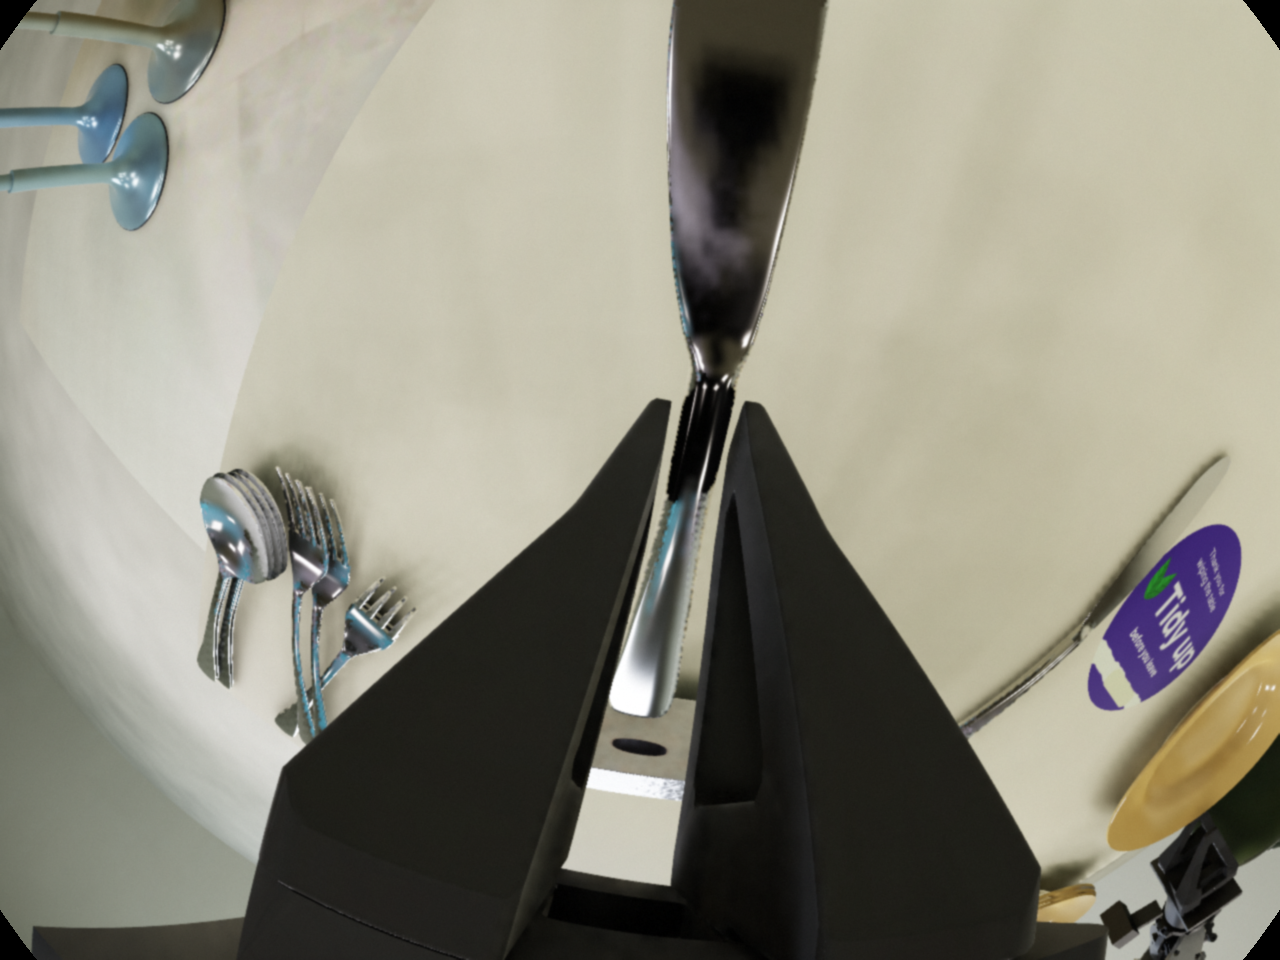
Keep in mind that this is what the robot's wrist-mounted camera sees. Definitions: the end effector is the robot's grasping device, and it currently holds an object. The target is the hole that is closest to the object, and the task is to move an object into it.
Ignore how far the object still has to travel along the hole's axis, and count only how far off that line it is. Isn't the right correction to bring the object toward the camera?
No
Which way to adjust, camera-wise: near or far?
Far.
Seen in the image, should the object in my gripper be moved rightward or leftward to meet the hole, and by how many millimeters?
Rightward, 4.0 mm
